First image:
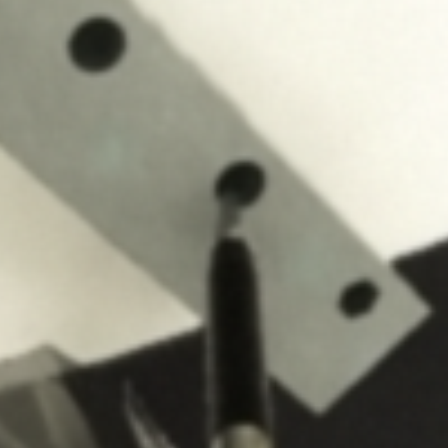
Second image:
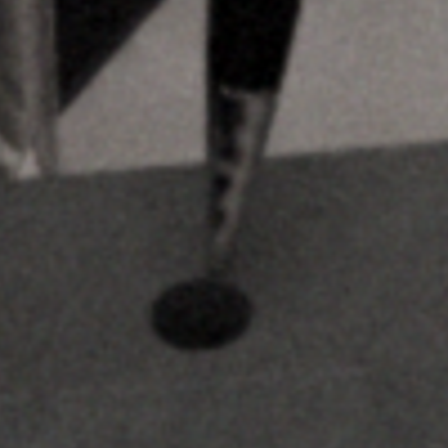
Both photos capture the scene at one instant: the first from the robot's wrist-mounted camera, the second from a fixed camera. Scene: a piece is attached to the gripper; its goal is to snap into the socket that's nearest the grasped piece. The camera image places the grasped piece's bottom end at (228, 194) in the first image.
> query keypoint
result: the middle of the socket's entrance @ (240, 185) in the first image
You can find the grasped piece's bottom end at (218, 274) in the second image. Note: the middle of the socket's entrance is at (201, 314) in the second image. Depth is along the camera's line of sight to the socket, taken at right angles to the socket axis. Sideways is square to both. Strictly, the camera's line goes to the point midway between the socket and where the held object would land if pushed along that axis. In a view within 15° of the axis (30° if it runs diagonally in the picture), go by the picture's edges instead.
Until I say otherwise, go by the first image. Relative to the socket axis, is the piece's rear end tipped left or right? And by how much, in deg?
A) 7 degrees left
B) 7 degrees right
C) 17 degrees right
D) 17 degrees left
D
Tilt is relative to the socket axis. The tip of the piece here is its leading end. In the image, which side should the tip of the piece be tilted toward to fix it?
Left
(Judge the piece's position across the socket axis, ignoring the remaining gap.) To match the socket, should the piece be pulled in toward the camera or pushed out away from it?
Pushed out
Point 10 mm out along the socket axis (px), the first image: (260, 210)
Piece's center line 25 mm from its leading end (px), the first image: (232, 271)
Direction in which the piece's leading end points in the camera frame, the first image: [-0.05, -0.40, 0.91]
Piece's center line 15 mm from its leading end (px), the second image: (237, 130)
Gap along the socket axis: 3 mm
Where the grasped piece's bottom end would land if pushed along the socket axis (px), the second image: (220, 294)
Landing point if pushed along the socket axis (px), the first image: (223, 188)
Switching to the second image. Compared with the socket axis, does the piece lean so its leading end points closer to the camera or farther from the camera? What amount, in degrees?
16 degrees closer
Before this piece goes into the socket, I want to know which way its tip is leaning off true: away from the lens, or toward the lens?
Toward the lens
